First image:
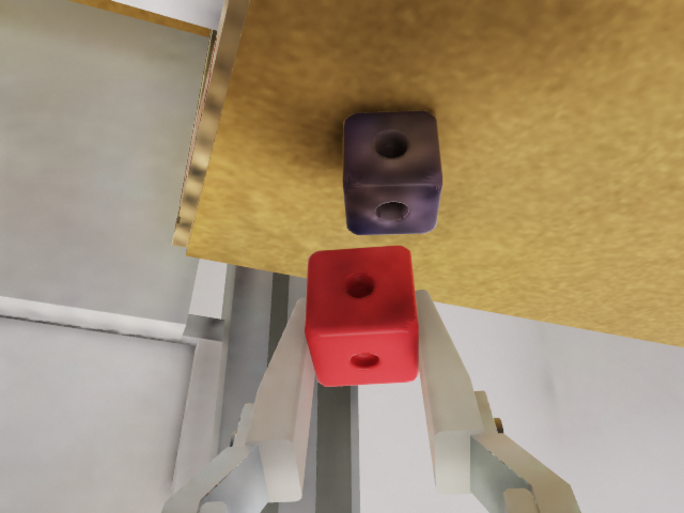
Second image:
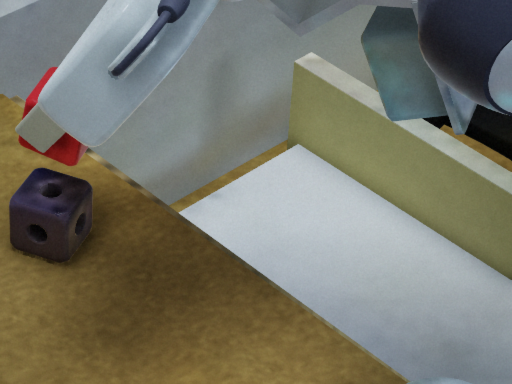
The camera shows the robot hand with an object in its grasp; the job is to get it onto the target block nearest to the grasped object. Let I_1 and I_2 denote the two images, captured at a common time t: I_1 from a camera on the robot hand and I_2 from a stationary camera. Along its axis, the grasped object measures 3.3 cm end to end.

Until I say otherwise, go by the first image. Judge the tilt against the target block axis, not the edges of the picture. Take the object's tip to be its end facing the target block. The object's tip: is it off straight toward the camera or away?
Away, by 10.4°.

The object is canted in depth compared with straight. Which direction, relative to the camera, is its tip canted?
Away from the camera

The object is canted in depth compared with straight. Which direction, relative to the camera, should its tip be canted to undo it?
Toward the camera

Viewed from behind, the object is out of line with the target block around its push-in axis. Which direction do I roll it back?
Clockwise

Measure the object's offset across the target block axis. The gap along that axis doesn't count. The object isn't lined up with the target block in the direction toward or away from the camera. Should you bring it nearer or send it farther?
Nearer

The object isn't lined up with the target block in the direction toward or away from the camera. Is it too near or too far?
Too far

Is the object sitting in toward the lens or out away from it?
out

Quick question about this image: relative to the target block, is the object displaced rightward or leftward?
It's displaced leftward.

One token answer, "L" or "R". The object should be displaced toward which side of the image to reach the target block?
R

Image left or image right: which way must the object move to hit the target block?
Image right
